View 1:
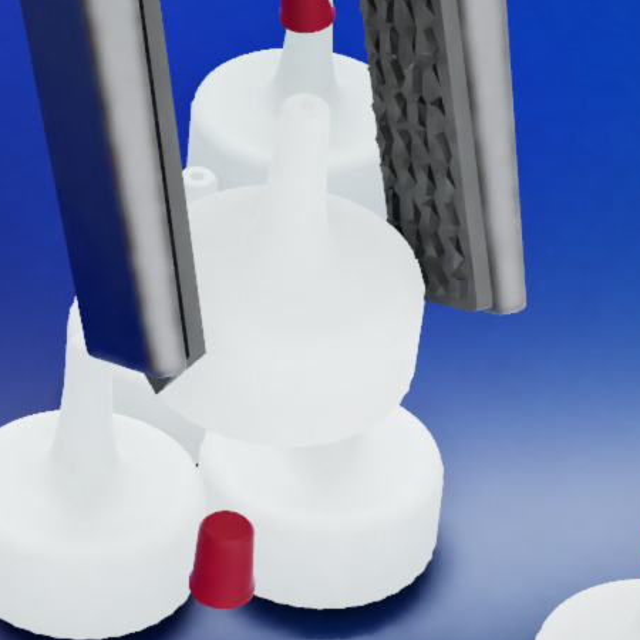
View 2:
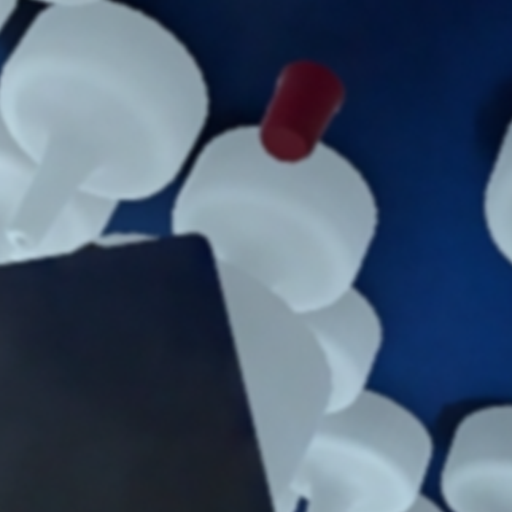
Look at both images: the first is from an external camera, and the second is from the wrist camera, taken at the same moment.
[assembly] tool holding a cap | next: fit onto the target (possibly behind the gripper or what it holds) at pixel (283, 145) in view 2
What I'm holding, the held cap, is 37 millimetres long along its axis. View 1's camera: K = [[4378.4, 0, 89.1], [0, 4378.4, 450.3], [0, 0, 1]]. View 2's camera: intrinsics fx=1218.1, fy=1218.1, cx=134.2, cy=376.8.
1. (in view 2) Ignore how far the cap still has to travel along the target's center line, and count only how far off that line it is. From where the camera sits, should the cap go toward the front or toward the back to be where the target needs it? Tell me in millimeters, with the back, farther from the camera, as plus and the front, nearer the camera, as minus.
-4.0 mm
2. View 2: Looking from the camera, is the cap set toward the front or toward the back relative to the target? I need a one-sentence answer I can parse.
It is set toward the back.
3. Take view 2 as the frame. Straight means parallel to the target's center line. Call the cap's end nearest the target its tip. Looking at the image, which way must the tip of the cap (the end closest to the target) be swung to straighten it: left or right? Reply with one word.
left
